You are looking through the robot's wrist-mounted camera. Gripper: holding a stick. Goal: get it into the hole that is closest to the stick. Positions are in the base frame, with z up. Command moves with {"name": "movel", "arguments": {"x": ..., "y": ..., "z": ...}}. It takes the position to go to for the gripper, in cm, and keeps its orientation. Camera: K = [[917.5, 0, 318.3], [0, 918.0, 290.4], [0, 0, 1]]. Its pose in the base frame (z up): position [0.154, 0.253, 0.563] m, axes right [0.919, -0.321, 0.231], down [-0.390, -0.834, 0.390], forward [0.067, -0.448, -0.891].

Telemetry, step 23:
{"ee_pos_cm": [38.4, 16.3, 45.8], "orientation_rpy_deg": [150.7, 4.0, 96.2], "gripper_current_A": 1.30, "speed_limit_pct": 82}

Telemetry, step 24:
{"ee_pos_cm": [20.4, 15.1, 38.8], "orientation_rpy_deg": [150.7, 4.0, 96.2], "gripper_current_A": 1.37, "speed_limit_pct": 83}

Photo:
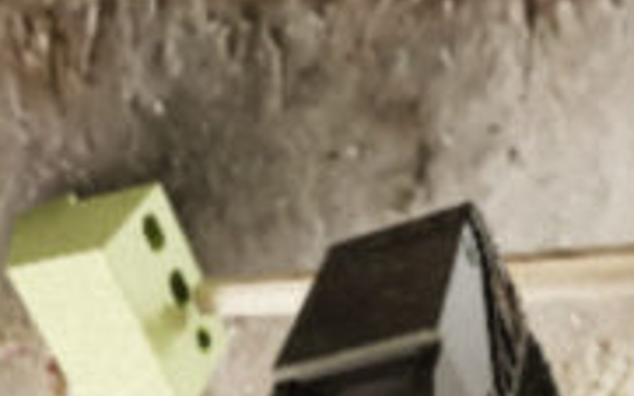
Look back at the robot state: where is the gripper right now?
[20.4, 15.1, 38.8]

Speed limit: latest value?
83%

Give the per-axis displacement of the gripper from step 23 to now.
[-18.0, -1.2, -7.0]
